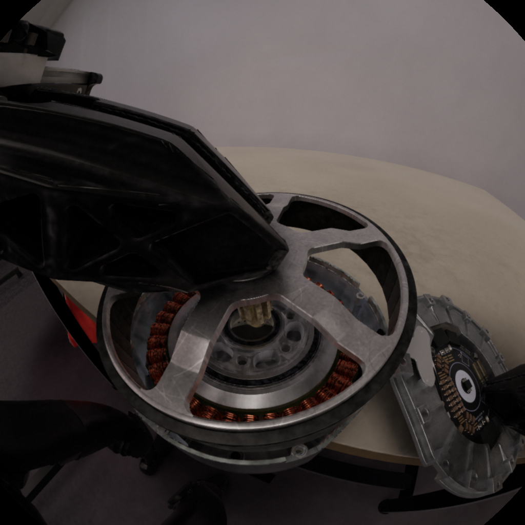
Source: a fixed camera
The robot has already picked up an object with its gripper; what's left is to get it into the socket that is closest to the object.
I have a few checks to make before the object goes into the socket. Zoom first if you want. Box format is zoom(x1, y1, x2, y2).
zoom(200, 250, 330, 380)
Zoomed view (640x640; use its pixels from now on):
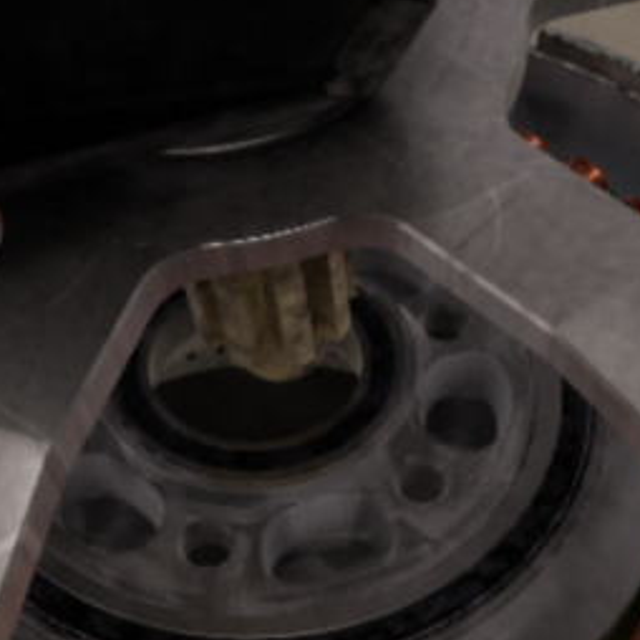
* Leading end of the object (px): (283, 344)
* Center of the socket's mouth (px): (254, 356)
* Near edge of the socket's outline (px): (258, 441)
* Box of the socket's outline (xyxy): [148, 282, 361, 440]
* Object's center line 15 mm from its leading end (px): (253, 194)
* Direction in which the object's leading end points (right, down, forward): [0.10, 0.76, 0.65]
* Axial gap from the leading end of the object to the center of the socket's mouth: 2.8 mm
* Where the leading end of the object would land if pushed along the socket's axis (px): (284, 371)
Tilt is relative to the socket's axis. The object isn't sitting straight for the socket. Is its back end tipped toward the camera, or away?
Toward
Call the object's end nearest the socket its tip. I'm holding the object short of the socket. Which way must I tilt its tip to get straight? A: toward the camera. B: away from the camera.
A
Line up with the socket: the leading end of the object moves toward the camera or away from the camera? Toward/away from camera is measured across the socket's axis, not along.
Away
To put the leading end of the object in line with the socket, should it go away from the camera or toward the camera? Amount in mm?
Away, 1.5 mm
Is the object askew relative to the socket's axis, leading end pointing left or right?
Right
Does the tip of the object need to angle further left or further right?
Further left
